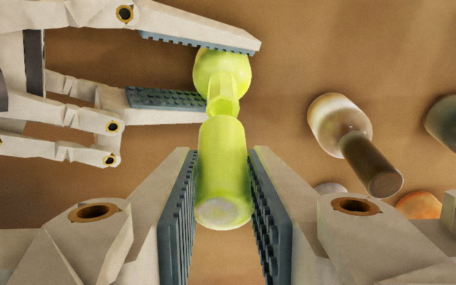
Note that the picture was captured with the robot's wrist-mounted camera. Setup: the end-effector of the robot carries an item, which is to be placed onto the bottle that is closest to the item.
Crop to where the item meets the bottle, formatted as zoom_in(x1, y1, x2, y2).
zoom_in(130, 70, 320, 260)
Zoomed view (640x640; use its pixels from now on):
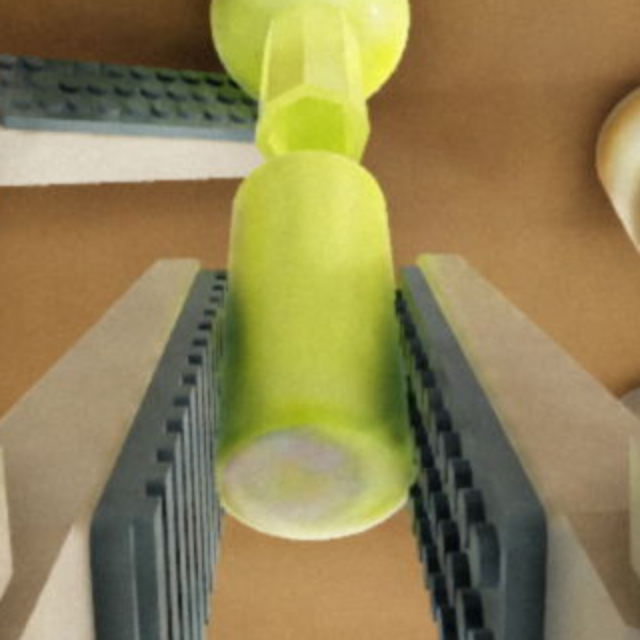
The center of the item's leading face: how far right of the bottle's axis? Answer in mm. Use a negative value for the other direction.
-0.5
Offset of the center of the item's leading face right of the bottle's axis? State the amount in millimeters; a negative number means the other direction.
-0.5
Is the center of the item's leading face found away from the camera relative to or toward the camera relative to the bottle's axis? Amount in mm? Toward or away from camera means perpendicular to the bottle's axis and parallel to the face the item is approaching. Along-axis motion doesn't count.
Away, 5.8 mm
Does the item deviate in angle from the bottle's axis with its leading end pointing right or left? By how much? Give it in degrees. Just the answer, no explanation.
Right, 0.3°
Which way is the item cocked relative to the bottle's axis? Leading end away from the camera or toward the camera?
Toward
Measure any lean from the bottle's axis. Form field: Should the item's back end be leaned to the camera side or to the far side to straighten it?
The back end should be leaned 10.8° to the camera side.
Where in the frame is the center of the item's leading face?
(309, 208)
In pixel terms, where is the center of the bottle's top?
(312, 136)
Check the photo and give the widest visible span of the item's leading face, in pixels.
152 px
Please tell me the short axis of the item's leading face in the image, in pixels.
119 px
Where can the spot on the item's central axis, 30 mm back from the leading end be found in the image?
(312, 421)
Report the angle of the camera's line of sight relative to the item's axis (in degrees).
38.3°
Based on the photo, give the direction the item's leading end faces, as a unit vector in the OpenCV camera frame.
[-0.03, -0.65, 0.76]
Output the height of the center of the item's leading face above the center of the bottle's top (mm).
6.4 mm
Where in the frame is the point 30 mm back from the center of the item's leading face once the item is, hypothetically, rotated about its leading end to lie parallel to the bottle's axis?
(312, 373)
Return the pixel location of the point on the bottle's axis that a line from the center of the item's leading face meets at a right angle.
(312, 160)
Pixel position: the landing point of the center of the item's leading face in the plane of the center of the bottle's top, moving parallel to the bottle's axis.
(308, 183)
